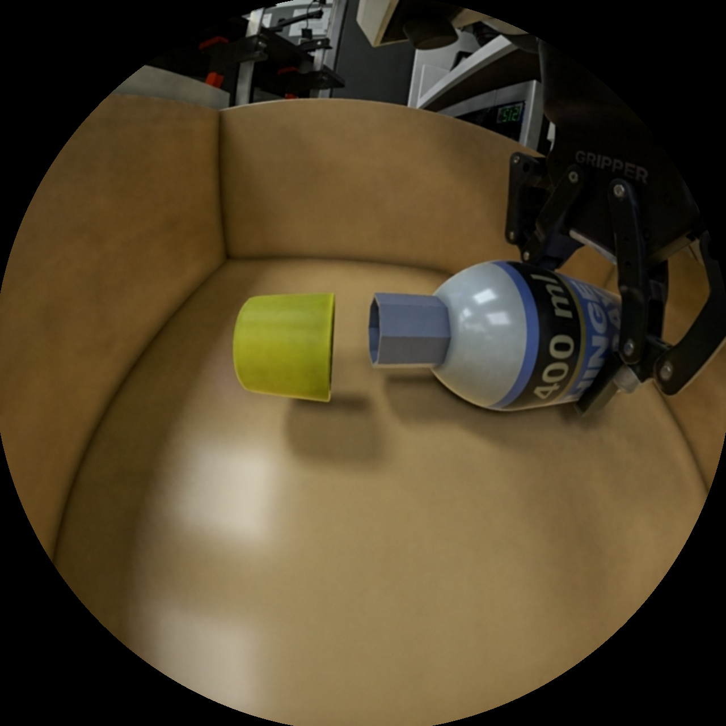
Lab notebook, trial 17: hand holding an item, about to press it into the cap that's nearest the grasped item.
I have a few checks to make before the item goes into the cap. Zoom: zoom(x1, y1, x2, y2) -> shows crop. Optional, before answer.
zoom(300, 100, 650, 450)
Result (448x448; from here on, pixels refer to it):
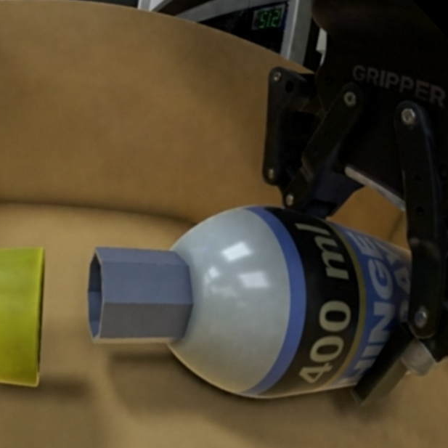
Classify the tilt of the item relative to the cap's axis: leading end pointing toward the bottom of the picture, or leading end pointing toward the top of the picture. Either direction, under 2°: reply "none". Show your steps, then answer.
Leading end at (94, 296)
50 mm back along its center line: (241, 300)
If it were straight, that would be at (243, 309)
The difference has a component of 8.5 px toward the top of the picture
At about 3.01 px/mm, that's 8.5 / 3.01 = 2.8 mm
Its back end leans asin(2.8 / 50) = 3° that way, so its leading end points toward the bottom of the picture
Answer: down
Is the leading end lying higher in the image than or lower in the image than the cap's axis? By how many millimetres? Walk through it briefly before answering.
Leading end at (94, 296), cap at (41, 317)
Gap along the axis ≈ 14.5 mm
Pushed straight in, it lands at (43, 293)
Its miss has a component of 23.9 px toward the top of the picture
Scale that way ≈ 3.78 px/mm
Offset = 23.9 / 3.78 = 6.3 mm
Answer: higher, 6.3 mm
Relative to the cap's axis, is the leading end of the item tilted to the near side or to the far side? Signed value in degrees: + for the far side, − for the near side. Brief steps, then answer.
If it were straight, the item would be seen about 98° from end-on
It's seen about 99° from end-on
Its back end leans 99 - 98 = 1° to the far side, so its leading end points to the near side
Answer: -1
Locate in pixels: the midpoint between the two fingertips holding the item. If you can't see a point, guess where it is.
(321, 342)
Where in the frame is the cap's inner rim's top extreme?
(44, 256)
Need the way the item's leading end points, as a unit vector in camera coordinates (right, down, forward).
[-0.99, 0.01, -0.12]
